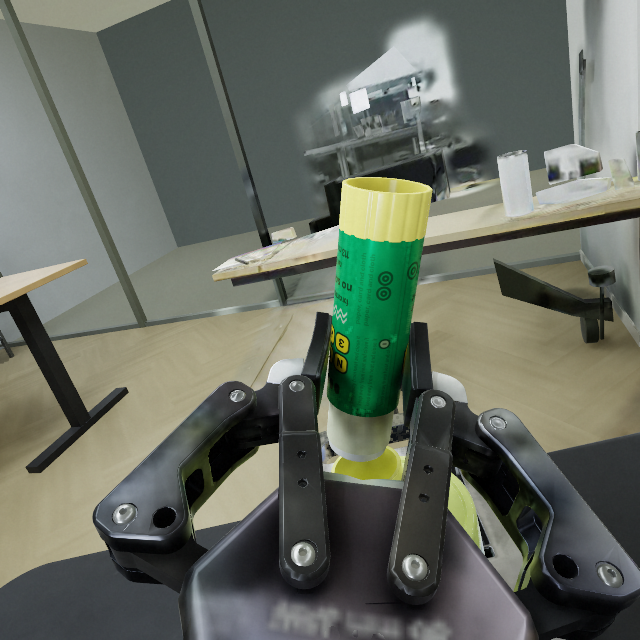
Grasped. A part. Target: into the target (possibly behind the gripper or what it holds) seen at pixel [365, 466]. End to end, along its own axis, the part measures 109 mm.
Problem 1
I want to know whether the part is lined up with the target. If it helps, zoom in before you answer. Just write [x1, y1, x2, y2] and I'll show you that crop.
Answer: [180, 220, 480, 520]
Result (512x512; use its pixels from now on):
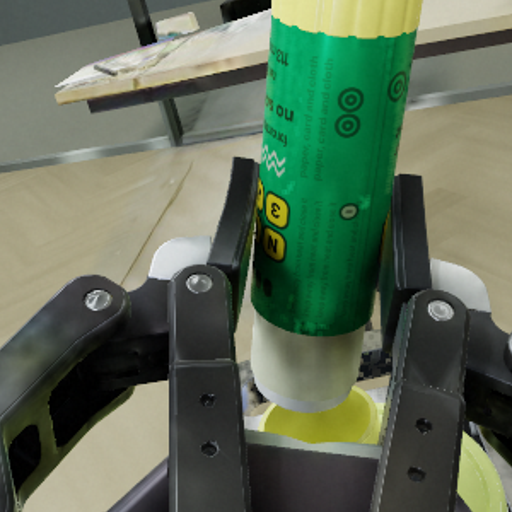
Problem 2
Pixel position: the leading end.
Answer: x=302, y=380
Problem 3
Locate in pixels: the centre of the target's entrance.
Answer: x=316, y=420
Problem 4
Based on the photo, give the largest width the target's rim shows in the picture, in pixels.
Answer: 109
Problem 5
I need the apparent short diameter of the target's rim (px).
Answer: 71
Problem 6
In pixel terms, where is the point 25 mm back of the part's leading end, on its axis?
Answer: x=312, y=298
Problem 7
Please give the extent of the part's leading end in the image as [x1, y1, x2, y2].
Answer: [254, 349, 351, 414]
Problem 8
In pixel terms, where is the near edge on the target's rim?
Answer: x=327, y=457
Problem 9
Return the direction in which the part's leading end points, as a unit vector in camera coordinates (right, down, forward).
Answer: [-0.06, 0.90, 0.43]
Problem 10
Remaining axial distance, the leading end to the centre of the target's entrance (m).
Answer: 0.0101 m
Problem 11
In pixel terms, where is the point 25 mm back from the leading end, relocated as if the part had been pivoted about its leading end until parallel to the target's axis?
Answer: x=278, y=297
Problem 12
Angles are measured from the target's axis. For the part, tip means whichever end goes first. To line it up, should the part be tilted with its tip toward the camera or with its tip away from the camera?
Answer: Tilt it 6° with its tip toward the camera.
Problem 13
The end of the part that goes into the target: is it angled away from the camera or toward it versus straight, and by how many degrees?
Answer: Away from the camera, 6°
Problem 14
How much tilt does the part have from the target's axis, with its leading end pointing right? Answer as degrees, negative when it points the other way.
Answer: -18
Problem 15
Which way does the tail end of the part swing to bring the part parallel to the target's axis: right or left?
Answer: Left
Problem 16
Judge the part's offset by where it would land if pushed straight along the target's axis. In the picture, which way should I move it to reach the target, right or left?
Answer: right
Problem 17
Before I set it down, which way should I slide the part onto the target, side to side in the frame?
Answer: Right
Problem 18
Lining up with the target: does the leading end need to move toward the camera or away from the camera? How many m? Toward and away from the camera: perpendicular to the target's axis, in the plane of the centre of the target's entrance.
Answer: 0.0038 m toward
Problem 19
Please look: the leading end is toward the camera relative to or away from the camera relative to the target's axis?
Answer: Away
